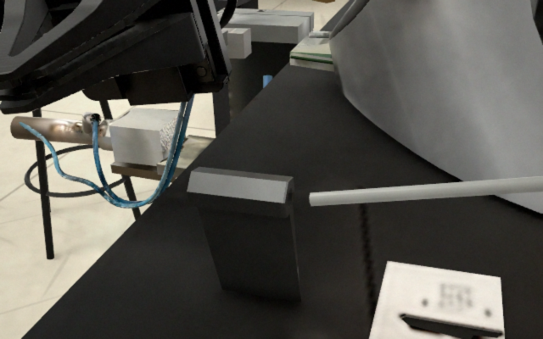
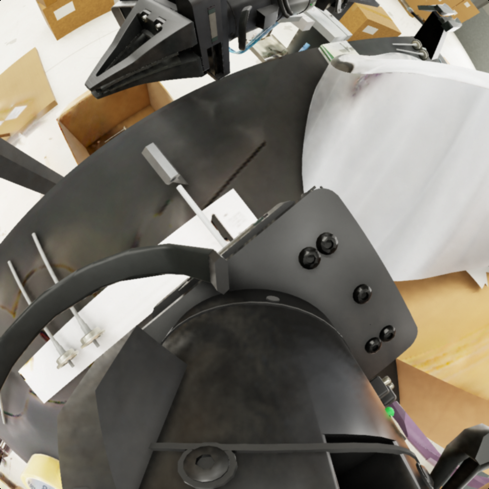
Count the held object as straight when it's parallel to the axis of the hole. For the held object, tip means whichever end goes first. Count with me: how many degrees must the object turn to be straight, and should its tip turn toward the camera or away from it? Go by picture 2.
14 degrees, toward the camera.
